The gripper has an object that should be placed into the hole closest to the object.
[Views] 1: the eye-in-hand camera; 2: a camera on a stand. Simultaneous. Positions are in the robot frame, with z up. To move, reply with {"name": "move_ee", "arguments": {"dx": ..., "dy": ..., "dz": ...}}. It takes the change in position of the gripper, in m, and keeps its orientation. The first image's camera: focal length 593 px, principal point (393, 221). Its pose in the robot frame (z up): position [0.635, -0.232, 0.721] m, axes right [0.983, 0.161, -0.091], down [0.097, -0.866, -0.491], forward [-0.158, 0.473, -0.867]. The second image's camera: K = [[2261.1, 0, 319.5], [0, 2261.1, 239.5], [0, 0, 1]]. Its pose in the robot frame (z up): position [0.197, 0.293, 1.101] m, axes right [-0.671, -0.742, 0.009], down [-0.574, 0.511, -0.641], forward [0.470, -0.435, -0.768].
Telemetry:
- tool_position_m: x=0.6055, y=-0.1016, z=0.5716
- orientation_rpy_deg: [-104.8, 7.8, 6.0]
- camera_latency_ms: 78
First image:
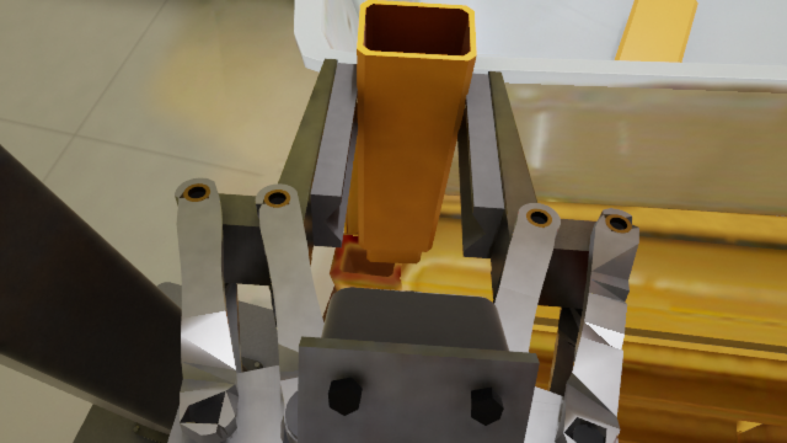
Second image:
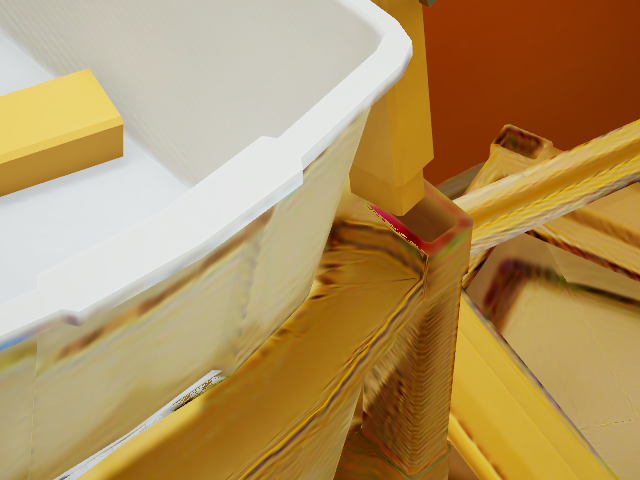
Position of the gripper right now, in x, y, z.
x=0.6055, y=-0.1016, z=0.5716

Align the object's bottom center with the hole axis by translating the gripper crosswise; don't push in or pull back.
{"name": "move_ee", "arguments": {"dx": -0.0125, "dy": -0.0051, "dz": 0.0000}}

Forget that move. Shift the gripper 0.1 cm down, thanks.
{"name": "move_ee", "arguments": {"dx": 0.0000, "dy": 0.0000, "dz": -0.0010}}
